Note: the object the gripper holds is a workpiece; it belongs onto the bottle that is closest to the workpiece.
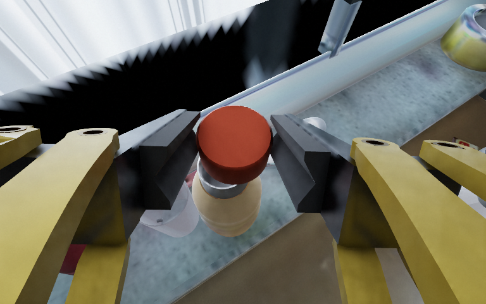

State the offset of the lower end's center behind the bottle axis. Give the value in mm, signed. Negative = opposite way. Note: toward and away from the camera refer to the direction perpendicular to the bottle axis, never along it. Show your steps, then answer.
Lower end at (234, 152), bottle at (223, 165)
Gap along the axis ≈ 22.4 mm
Pushed straight on, it lands at (235, 168)
Its miss has a component of 4.3 px toward the viewer
Scale that way ≈ 1.35 px/mm
Offset = 4.3 / 1.35 = 3.2 mm
=> -3.2
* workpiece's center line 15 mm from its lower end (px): (234, 139)
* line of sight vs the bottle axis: 25°
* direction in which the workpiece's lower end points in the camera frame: [-0.03, 0.46, 0.88]
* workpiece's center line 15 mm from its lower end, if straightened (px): (234, 139)
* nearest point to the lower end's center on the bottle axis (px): (221, 148)
